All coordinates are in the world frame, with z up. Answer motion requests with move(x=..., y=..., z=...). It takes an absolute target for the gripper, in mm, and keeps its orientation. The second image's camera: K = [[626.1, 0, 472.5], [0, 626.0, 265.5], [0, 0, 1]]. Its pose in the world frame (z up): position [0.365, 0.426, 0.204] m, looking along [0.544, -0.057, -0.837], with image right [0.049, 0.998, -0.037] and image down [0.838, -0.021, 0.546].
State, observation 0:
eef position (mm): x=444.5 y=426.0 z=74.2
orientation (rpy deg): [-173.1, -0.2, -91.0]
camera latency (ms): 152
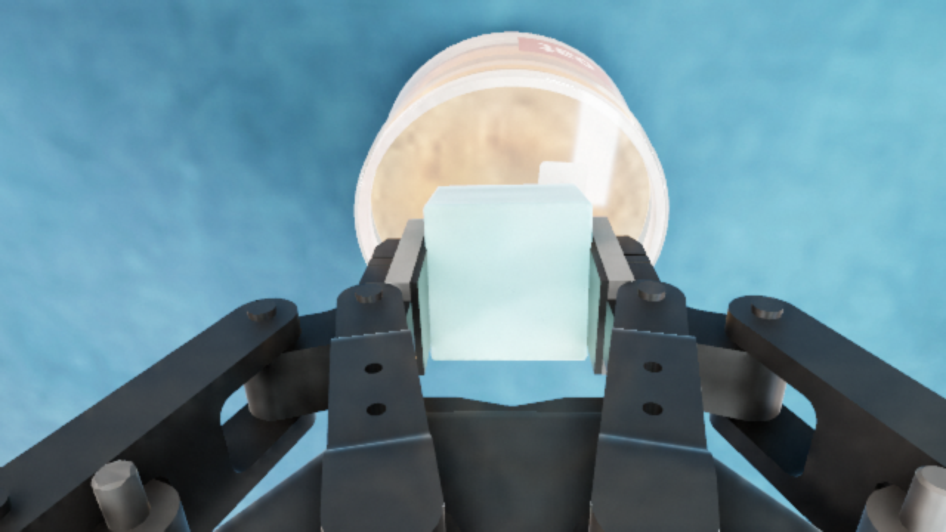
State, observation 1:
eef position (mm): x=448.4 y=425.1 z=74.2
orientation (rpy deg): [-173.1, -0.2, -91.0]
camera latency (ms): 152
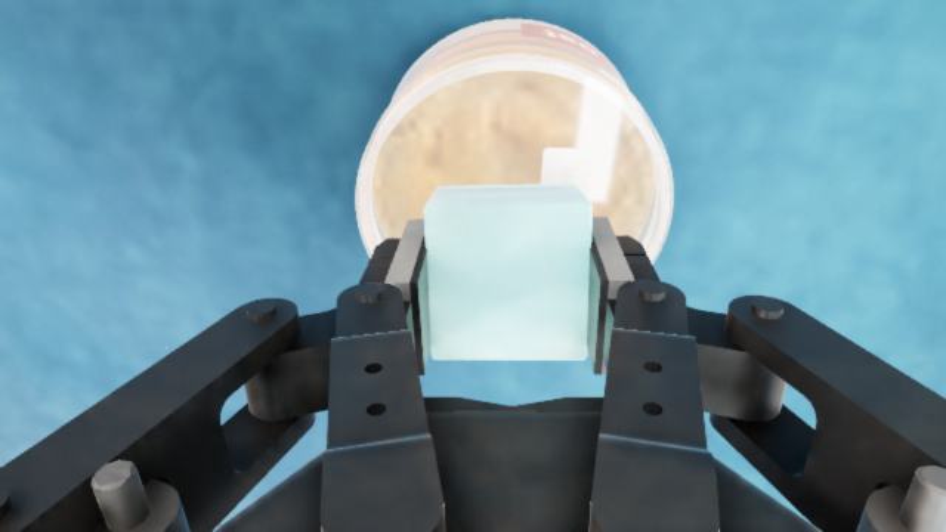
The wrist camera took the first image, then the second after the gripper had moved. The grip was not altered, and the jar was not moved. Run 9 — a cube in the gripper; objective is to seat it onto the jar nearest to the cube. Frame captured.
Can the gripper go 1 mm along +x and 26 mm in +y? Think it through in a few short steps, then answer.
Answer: Now at x=448.4 y=425.1 z=74.2
Move by x=1.0 y=26.0 z=0.0
x: 448.4 + 1.0 = 449.4
y: 425.1 + 26.0 = 451.1
z: 74.2 + 0.0 = 74.2
Final answer: move(x=449.4, y=451.1, z=74.2)

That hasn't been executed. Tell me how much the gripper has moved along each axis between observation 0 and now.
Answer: x=3.9 y=-0.9 z=0.0
